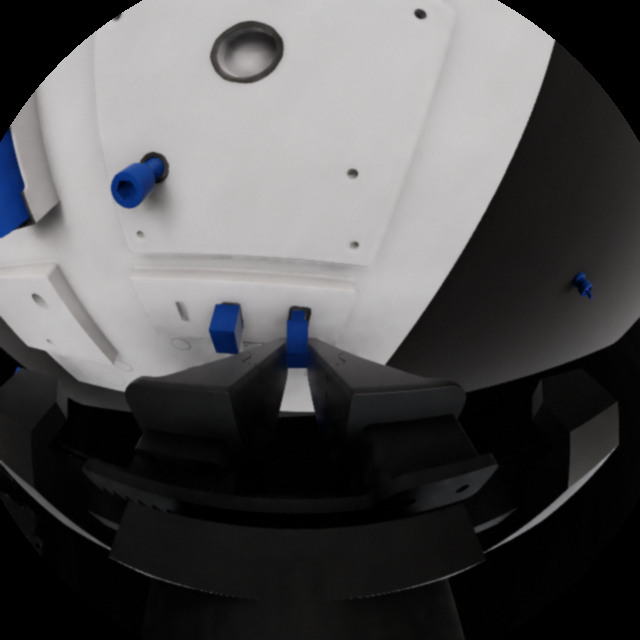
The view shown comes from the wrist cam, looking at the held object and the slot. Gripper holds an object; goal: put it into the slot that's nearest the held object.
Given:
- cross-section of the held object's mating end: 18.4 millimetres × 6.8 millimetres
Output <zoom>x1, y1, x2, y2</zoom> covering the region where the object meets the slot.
<zoom>240, 270, 360, 390</zoom>
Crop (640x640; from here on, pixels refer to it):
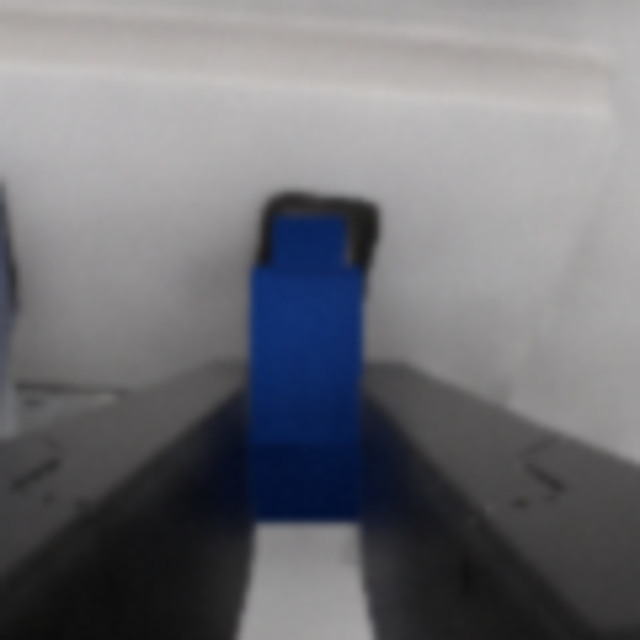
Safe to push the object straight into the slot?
No. Tilt the object's tail end 16 degrees farther from the camera, pivoting on its leading end. Turn it 6 degrees clockwise, as seen from its tail end. Then push it straight in.
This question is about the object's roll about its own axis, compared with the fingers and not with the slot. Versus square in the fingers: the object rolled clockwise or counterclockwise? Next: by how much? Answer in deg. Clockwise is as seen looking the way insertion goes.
0 degrees
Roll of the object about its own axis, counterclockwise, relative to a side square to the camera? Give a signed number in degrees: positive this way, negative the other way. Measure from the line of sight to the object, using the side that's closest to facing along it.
2
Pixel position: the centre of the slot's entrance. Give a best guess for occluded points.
[313, 271]
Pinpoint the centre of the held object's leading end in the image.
[310, 293]
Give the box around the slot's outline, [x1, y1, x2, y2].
[269, 205, 362, 330]
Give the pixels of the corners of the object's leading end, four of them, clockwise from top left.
[273, 216], [345, 216], [344, 364], [278, 364]
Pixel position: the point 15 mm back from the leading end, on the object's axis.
[307, 394]
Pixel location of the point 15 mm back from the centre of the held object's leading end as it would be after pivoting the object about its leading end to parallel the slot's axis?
[308, 423]
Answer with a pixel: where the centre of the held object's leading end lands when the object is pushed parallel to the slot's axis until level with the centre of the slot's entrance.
[310, 272]
